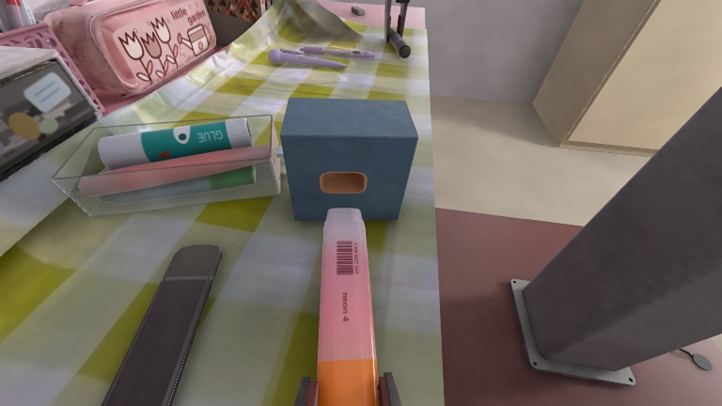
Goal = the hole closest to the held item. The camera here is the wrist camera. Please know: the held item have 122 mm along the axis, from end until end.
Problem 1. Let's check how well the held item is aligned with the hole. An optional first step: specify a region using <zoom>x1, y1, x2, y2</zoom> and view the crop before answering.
<zoom>280, 140, 500, 360</zoom>
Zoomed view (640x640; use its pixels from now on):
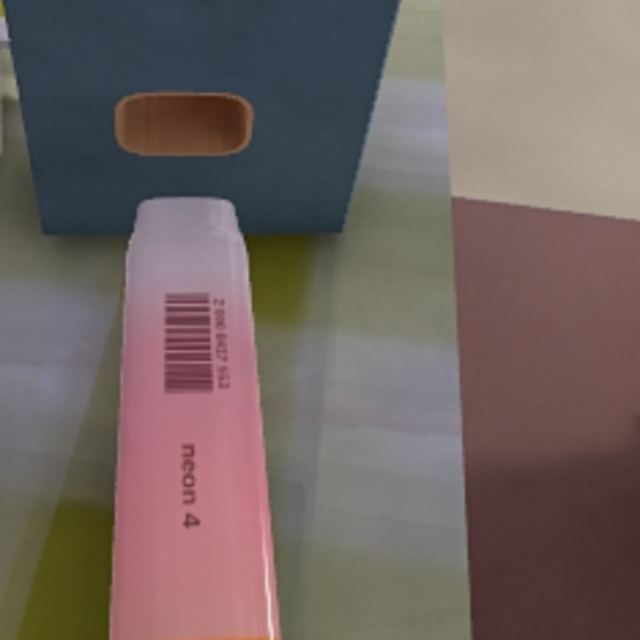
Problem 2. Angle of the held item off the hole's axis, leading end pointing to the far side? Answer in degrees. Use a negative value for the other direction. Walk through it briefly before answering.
If it were straight, the held item would be seen about 49° from end-on
It's seen about 51° from end-on
Its back end leans 51 - 49 = 2° to the far side, so its leading end points to the near side
Final answer: -2
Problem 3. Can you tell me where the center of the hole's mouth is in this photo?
(184, 125)
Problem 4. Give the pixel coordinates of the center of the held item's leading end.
(186, 212)
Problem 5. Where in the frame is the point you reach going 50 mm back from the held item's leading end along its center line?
(190, 426)
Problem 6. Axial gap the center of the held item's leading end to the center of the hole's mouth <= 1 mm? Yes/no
no
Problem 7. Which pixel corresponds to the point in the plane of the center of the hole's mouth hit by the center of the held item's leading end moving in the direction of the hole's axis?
(183, 124)
